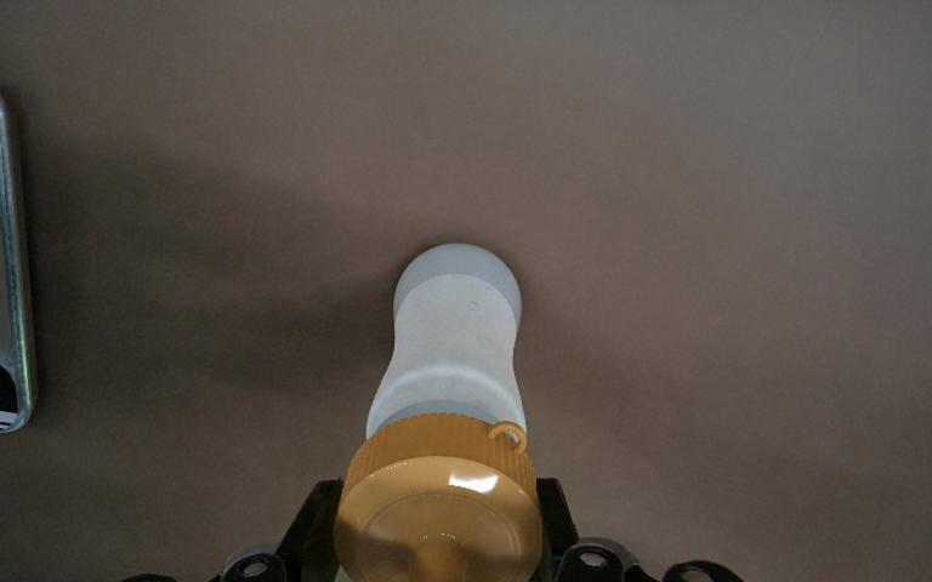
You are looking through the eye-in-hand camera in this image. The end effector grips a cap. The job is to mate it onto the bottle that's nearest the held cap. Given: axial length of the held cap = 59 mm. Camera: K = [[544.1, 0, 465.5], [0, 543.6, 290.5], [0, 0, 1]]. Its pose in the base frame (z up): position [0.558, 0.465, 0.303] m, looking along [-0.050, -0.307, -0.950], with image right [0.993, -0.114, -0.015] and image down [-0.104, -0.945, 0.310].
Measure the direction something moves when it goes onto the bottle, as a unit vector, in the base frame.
[0.00, 0.00, -1.00]
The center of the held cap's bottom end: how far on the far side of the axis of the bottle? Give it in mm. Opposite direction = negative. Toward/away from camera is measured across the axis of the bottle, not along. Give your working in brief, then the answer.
Leading end at [441, 492], bottle at [445, 444]
Gap along the axis ≈ 23.3 mm
Pushed straight on, it lands at [446, 443]
Its miss has a component of 0.2 px closer to the camera
Scale that way ≈ 2.69 px/mm
Offset = 0.2 / 2.69 = 0.1 mm
Answer: -0.1
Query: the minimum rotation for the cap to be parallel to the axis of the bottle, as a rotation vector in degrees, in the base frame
[-4, 0, 0]
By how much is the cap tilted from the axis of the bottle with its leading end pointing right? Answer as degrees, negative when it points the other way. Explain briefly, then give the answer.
Leading end at [441, 492]
20 mm back along its center line: [438, 550]
If it were straight, that would be at [437, 546]
The difference has a component of 1.7 px right
At about 4.08 px/mm, that's 1.7 / 4.08 = 0.4 mm
Its rear end leans asin(0.4 / 20) = 1° that way, so its leading end points left
Answer: -1
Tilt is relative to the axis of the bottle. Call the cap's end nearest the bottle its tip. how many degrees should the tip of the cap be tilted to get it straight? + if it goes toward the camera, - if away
-4°
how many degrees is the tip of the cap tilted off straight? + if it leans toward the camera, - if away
+4°
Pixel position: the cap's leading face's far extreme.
[435, 562]
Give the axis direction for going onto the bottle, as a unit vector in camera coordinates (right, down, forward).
[0.02, -0.31, 0.95]
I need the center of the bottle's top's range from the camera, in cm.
18.1 cm
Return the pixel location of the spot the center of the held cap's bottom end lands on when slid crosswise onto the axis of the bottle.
[441, 492]
